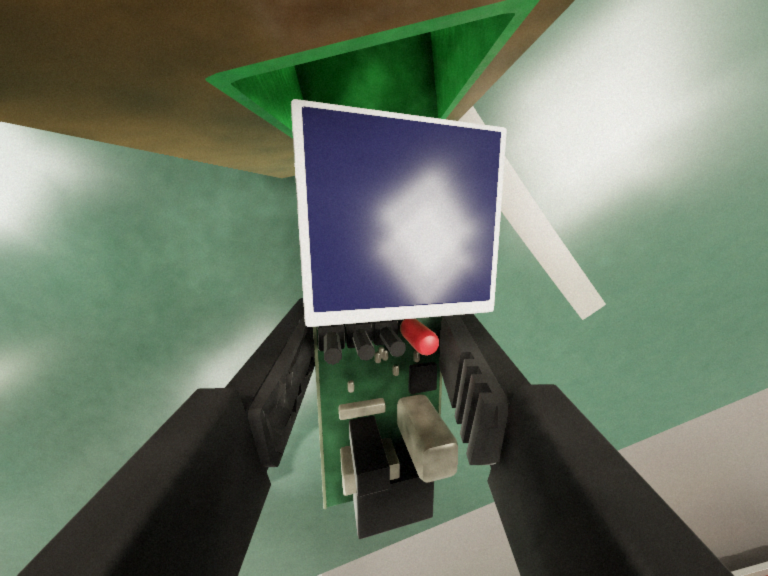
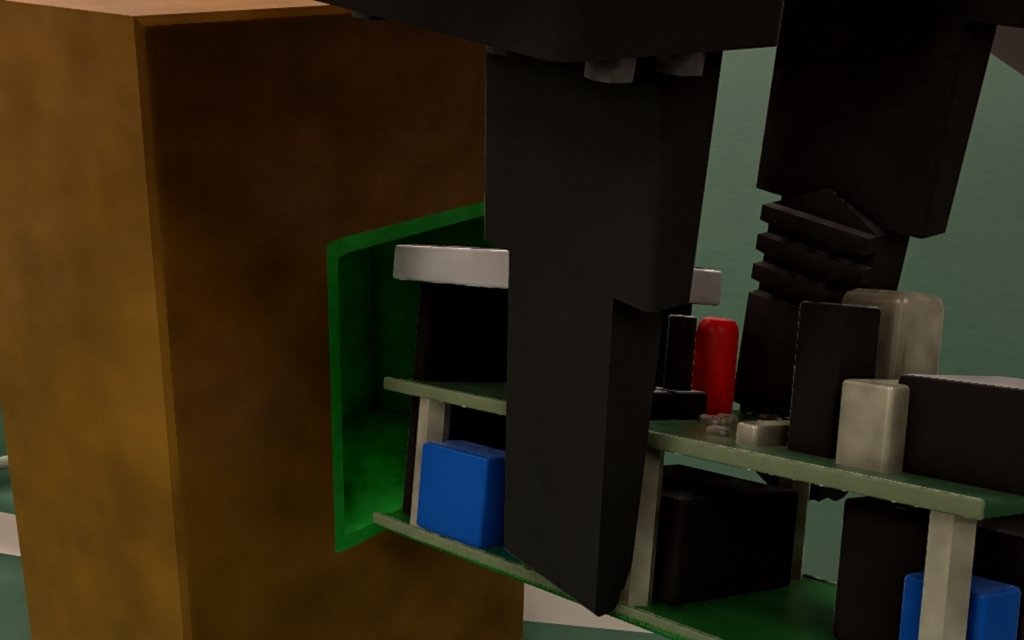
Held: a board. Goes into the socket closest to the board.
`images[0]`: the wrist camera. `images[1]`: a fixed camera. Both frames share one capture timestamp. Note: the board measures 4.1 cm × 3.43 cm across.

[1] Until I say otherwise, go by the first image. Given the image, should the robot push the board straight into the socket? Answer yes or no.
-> No. Swing the board's tail end 10.1° right and 11.6° away from the camera, pivoting on its leading end. Roll it 14.9° counterclockwise, as seen from its tail end. Then guide it straight in.
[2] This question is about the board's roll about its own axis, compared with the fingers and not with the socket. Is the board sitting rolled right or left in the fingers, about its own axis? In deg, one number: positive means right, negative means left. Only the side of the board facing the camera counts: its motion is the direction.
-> 13.7
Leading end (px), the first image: [380, 160]
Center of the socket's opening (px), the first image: [373, 109]
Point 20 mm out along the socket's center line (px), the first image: [390, 205]
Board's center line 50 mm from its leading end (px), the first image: [382, 362]
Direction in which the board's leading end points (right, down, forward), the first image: [-0.01, -0.99, -0.16]
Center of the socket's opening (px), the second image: [430, 367]
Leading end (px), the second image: [476, 384]
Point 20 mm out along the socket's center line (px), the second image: [529, 400]
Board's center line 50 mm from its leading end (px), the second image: [734, 435]
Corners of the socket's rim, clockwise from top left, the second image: [337, 255], [509, 208], [503, 455], [345, 537]
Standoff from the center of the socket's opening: 10.0 mm
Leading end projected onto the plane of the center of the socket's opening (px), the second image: [428, 368]
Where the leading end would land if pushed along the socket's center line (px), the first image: [372, 109]
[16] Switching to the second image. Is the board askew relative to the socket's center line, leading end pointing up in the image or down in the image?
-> Down
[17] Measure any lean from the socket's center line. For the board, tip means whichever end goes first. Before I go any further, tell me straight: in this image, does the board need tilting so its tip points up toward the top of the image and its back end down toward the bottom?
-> Yes
